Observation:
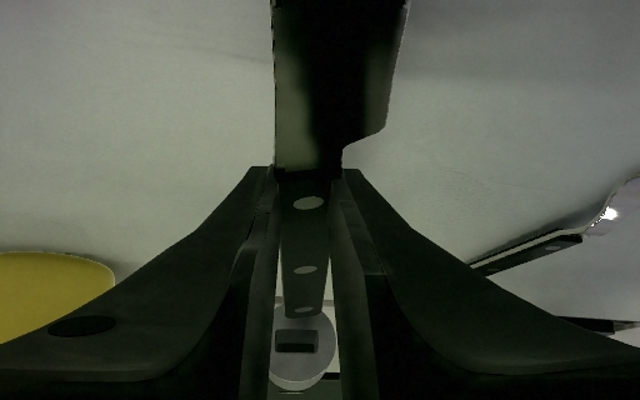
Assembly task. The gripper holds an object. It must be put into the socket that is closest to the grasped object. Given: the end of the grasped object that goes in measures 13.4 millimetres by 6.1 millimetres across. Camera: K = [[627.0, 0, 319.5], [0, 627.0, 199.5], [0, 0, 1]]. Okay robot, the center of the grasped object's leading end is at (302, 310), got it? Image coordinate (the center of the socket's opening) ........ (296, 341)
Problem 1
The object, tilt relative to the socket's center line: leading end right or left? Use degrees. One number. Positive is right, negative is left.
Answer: 1
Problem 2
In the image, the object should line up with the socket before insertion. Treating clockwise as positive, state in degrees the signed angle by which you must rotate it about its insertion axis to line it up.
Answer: +9°
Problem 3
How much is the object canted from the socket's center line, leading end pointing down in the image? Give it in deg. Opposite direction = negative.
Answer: 3
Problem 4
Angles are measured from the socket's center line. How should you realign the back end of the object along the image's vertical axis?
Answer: Tilt it down
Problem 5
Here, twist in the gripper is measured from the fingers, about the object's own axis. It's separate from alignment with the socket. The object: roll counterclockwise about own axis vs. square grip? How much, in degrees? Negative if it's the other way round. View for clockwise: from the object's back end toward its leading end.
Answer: 8
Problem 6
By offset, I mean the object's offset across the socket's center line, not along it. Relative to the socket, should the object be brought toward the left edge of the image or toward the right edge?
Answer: It should be brought toward the left edge.
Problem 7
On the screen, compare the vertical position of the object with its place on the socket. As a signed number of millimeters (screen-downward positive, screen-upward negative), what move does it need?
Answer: +11 mm
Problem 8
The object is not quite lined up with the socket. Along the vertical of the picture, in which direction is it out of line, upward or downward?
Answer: Upward
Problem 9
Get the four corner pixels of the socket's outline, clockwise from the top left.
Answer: (275, 328), (318, 329), (318, 353), (274, 352)
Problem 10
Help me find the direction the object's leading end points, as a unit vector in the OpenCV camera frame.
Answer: [-0.04, 0.40, 0.91]
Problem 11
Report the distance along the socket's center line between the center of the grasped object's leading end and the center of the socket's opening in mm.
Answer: Can't tell exactly when looking along the axis: roughly 0 to 20 mm. A side view would help.
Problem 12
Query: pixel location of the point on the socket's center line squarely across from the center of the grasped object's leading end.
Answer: (296, 340)
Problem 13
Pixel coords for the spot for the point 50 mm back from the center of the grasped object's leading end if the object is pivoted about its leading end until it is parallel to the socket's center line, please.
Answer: (306, 278)
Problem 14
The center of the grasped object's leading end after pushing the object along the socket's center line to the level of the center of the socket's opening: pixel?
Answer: (302, 311)
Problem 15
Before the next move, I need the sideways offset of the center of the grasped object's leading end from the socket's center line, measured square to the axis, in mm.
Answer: 11 mm
